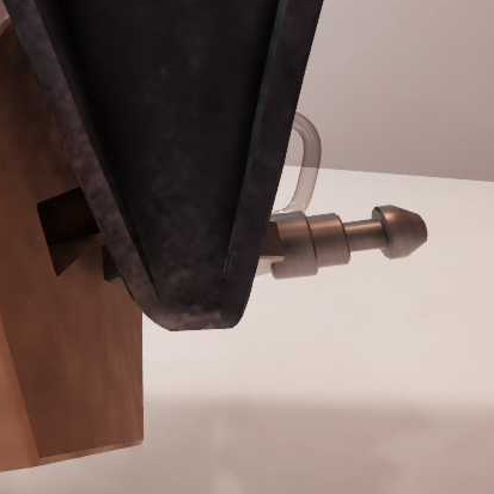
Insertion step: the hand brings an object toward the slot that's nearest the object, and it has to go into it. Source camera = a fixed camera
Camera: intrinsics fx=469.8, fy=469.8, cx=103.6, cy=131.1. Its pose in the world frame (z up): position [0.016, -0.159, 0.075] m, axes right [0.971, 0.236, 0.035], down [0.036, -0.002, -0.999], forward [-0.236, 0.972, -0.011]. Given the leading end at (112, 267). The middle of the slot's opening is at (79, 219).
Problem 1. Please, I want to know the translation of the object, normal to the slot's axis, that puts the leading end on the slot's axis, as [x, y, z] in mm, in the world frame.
[-2.4, -1.3, 6.9]

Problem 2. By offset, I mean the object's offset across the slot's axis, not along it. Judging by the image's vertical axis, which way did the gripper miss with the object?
Down

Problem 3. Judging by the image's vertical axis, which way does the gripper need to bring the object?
Up

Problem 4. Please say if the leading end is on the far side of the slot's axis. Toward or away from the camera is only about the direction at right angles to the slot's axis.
Yes

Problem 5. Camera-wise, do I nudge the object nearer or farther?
nearer

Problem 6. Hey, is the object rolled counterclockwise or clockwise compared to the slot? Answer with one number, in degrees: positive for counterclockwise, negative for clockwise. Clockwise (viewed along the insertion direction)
-24

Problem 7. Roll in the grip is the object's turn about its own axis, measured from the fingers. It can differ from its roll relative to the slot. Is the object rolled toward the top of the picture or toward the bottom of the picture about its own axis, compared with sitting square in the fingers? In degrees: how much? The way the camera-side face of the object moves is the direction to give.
25° up

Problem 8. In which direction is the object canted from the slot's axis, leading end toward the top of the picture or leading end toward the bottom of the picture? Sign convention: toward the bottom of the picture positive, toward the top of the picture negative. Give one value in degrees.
-6

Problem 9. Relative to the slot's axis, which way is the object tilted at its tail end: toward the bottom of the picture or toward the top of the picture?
Down

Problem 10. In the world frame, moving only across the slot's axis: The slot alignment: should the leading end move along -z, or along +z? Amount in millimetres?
6.9 mm +z

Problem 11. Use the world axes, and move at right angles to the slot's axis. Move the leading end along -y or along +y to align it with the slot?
-y
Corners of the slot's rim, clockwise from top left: (35, 204), (94, 180), (109, 230), (56, 277)
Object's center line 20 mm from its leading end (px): (270, 247)
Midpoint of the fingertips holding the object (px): (210, 271)
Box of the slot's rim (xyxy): [35, 180, 109, 277]
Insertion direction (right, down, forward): [-0.93, 0.30, 0.23]
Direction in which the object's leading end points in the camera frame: [-0.95, 0.19, 0.24]
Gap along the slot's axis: 2.1 mm
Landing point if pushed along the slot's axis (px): (97, 271)
